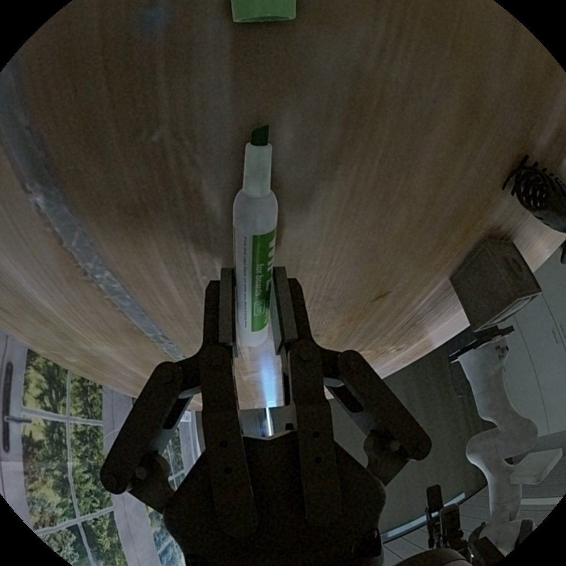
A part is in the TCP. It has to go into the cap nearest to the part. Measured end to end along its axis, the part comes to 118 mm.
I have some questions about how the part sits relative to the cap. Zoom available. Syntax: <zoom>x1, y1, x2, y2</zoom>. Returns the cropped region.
<zoom>100, 0, 400, 300</zoom>
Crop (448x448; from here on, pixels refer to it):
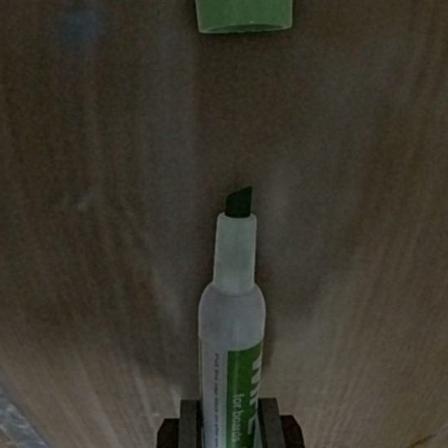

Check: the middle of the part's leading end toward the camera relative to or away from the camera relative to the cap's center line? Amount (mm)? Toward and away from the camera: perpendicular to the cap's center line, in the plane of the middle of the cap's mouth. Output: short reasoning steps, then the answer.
Leading end at x=244, y=185, cap at x=245, y=28
Gap along the axis ≈ 32.6 mm
Pushed straight in, it lands at x=234, y=27
Its miss has a component of 1.0 px toward the camera
Scale that way ≈ 0.53 px/mm
Offset = 1.0 / 0.53 = 1.9 mm
So: 1.9 mm toward

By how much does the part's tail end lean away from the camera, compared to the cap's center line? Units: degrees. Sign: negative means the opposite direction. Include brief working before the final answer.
If it were straight, the part would be seen about 109° from end-on
It's seen about 101° from end-on
Its tail end leans 109 - 101 = 8° toward the camera, so its leading end points away from the camera
So: -8

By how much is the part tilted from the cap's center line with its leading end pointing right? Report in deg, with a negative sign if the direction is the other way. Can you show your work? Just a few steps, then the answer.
Leading end at x=244, y=185
50 mm back along its center line: x=233, y=373
If it were straight, that would be at x=256, y=356
The difference has a component of 23.7 px left
At about 3.58 px/mm, that's 23.7 / 3.58 = 6.6 mm
Its tail end leans asin(6.6 / 50) = 8° that way, so its leading end points right
So: 8
